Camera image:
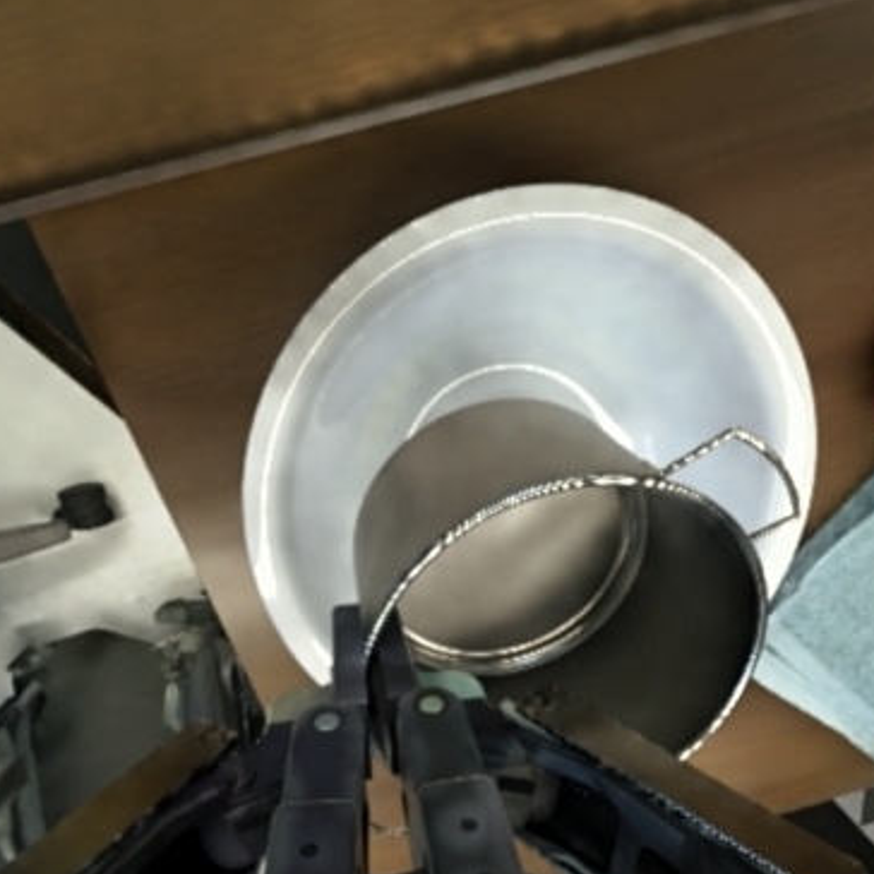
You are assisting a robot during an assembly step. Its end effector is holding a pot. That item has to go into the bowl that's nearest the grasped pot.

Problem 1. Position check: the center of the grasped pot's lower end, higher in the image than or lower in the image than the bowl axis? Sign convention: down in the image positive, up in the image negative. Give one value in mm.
-8.9
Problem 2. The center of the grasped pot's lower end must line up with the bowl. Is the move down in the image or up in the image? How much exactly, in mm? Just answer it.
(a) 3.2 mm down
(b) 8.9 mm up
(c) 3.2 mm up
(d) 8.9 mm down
d
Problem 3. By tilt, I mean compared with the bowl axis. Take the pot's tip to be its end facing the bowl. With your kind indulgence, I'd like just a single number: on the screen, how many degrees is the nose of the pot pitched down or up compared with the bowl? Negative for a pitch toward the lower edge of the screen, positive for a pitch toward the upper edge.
+5°
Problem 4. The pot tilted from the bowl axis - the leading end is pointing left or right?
Left
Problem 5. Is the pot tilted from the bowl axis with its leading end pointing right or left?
Left
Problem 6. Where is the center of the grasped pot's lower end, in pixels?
(500, 546)
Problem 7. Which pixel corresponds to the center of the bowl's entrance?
(544, 527)
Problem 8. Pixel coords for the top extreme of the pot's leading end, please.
(508, 396)
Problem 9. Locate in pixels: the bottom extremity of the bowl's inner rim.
(532, 738)
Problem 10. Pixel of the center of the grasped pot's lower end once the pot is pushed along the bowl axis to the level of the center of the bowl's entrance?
(479, 507)
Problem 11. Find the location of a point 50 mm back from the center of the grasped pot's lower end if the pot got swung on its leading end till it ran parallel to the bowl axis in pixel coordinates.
(541, 623)
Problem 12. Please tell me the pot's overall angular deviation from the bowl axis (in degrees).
6 degrees
